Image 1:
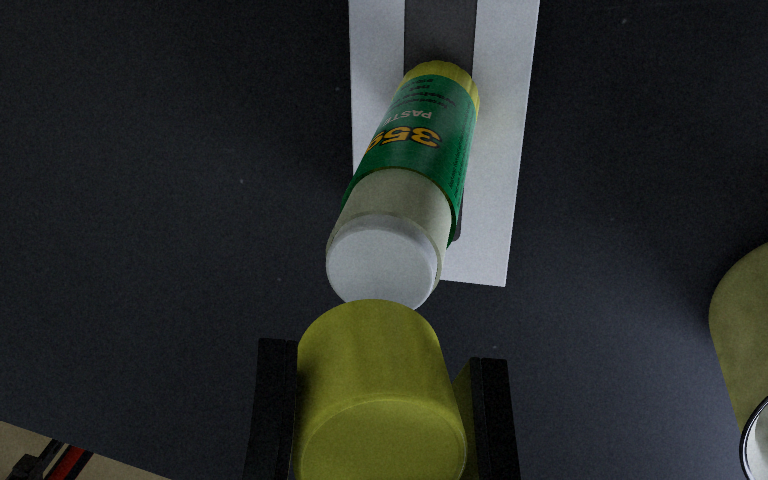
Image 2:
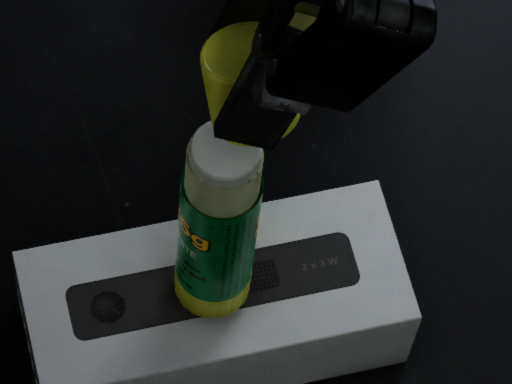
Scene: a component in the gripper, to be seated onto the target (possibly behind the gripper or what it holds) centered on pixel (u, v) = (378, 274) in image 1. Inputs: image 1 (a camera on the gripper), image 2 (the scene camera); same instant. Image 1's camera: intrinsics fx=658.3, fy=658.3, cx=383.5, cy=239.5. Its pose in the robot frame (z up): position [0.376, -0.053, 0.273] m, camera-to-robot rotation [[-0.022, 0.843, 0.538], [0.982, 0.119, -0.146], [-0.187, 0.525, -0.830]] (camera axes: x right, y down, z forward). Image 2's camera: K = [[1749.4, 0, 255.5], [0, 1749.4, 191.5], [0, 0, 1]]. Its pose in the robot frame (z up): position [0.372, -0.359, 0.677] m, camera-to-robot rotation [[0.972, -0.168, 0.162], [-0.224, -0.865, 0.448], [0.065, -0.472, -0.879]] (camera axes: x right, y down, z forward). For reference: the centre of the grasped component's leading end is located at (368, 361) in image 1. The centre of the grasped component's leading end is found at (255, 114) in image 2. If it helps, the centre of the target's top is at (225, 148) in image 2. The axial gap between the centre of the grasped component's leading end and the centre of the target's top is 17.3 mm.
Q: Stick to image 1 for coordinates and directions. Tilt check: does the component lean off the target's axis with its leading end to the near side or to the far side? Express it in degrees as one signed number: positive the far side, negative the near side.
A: 11

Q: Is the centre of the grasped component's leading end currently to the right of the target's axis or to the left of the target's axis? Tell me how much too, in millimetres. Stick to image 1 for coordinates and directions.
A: 3.7 mm right

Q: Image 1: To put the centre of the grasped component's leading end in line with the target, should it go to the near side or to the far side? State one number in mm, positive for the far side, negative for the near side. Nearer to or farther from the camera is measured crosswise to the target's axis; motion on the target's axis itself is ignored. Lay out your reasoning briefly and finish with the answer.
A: Image 1: leading end at (368, 361), target at (378, 274)
Image 2: leading end at (255, 114), target at (225, 148)
Let g be the gap along the axis, d the offset away from image 1's camera, and s the offset to the right in image 1
s ≈ 3.7 mm
In image 1 it looks 17.7 mm out along the axis: 0.6 g + 0.8 d - 0.02 s = 17.7
In image 2 it looks 8.9 mm across the axis (right is positive): 1.0 d - 0.08 s = 8.9
Solving: g = 17.4 mm, d = 9.2 mm
Answer: -9.2
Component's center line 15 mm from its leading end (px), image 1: (374, 408)
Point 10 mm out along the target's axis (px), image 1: (369, 301)
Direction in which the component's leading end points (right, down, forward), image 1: [-0.10, -0.43, 0.90]
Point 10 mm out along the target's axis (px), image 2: (227, 133)
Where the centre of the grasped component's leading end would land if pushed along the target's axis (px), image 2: (252, 140)
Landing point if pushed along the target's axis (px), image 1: (384, 310)
